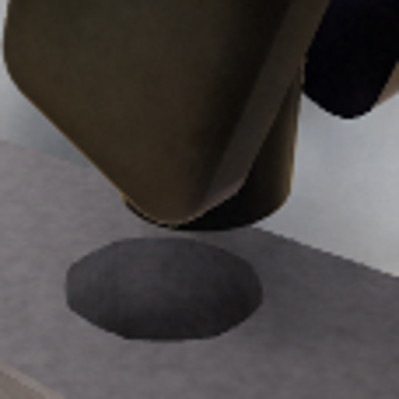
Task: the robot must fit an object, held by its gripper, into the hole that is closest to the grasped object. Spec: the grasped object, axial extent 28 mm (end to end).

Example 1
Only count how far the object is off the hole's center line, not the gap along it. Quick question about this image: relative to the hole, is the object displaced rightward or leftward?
It's displaced rightward.
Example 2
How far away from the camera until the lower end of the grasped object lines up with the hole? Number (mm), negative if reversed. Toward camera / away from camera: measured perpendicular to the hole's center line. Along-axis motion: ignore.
-2.5
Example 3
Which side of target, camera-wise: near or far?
Far.
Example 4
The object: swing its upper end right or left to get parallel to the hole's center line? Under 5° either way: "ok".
ok
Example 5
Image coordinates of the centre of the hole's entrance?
(162, 283)
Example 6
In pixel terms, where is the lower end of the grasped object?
(204, 186)
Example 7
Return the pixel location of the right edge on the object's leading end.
(292, 184)
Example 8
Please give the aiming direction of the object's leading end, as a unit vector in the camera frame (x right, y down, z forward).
[0.08, 0.88, 0.47]
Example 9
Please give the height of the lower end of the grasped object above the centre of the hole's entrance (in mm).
8.8 mm
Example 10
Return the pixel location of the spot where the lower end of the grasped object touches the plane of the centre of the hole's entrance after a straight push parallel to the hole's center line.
(201, 271)
